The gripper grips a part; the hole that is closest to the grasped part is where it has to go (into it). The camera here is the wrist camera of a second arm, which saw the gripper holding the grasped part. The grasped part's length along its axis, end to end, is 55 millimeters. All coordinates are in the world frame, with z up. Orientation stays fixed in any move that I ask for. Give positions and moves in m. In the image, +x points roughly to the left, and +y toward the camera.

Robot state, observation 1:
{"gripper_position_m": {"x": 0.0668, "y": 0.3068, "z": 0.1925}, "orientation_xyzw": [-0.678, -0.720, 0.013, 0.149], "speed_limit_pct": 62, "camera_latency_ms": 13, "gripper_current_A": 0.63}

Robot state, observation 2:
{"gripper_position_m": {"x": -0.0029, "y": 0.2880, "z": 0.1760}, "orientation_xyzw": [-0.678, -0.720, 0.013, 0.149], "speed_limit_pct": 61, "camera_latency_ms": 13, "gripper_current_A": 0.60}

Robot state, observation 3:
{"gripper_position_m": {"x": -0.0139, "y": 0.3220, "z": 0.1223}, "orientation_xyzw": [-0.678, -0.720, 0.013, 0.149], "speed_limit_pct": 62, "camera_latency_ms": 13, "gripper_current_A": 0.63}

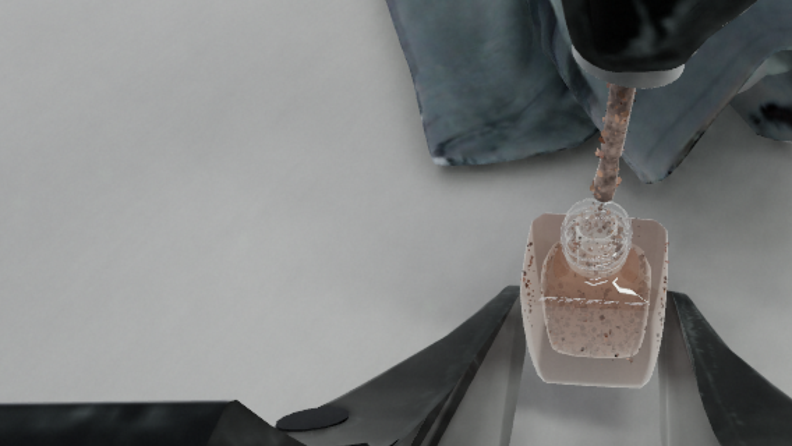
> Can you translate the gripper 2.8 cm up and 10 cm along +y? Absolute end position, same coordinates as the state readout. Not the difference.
{"x": -0.0139, "y": 0.4220, "z": 0.1503}
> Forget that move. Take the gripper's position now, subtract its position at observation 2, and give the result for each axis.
{"x": -0.0110, "y": 0.0340, "z": -0.0537}
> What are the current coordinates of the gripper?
{"x": -0.0139, "y": 0.3220, "z": 0.1223}
